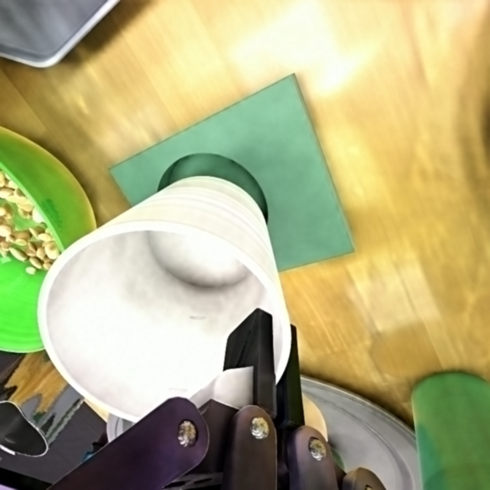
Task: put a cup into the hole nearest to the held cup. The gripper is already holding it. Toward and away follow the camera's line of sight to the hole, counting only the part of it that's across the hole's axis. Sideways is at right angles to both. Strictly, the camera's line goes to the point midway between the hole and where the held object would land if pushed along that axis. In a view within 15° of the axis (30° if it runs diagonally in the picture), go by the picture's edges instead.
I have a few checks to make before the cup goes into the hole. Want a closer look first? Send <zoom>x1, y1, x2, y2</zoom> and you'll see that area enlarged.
<zoom>20, 90, 320, 390</zoom>
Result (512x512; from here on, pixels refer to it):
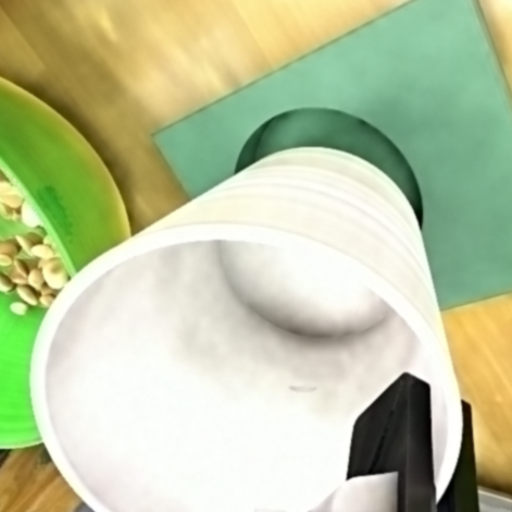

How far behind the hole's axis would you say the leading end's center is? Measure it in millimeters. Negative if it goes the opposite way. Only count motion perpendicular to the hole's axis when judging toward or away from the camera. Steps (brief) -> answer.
Leading end at (318, 250), hole at (325, 207)
Gap along the axis ≈ 23.3 mm
Pushed straight in, it lands at (340, 219)
Its miss has a component of 0.7 px away from the viewer
Scale that way ≈ 2.52 px/mm
Offset = 0.7 / 2.52 = 0.3 mm
So: +0.3

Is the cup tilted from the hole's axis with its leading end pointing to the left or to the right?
left

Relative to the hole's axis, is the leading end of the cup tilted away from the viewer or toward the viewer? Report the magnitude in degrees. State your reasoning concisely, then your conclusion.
If it were straight, the cup would be seen about 34° from end-on
It's seen about 23° from end-on
Its back end leans 34 - 23 = 11° toward the viewer, so its leading end points away from the viewer
So: away, 11°

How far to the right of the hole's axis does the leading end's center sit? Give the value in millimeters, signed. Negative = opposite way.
+6.4

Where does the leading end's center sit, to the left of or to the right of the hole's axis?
right

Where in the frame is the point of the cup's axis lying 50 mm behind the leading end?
(286, 333)

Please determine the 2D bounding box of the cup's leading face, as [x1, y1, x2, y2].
[215, 146, 422, 340]

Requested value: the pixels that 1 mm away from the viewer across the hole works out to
2.5

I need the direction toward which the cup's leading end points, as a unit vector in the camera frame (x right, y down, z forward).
[0.03, -0.39, 0.92]

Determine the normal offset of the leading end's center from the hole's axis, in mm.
6.4 mm
